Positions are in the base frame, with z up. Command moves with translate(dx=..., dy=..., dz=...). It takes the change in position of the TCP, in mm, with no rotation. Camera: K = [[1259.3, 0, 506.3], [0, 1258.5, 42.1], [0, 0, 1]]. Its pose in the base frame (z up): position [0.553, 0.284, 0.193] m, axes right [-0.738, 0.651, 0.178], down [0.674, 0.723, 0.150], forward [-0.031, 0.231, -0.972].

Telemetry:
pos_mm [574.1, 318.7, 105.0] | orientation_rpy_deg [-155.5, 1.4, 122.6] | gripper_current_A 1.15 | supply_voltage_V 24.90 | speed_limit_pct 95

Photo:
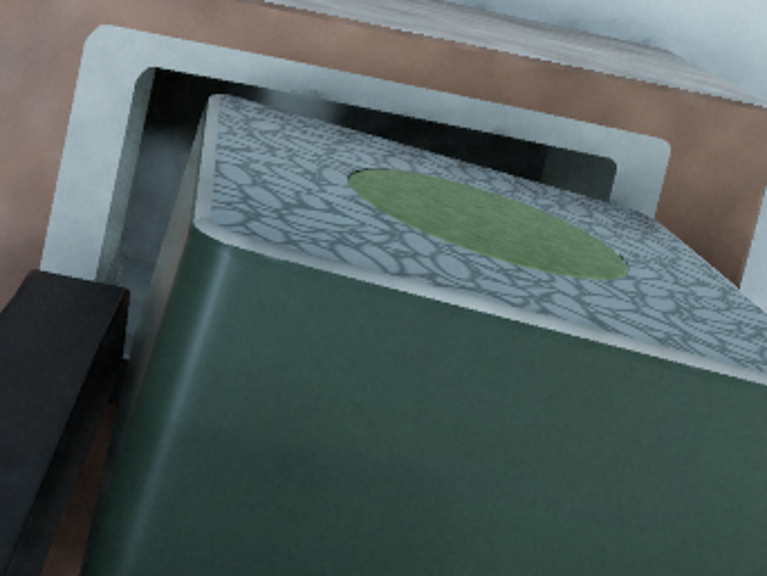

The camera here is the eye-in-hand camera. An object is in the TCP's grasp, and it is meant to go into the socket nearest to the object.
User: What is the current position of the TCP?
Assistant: [574.1, 318.7, 105.0]
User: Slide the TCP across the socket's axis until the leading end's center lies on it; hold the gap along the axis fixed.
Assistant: translate(dx=1.5, dy=-3.3, dz=0.0)
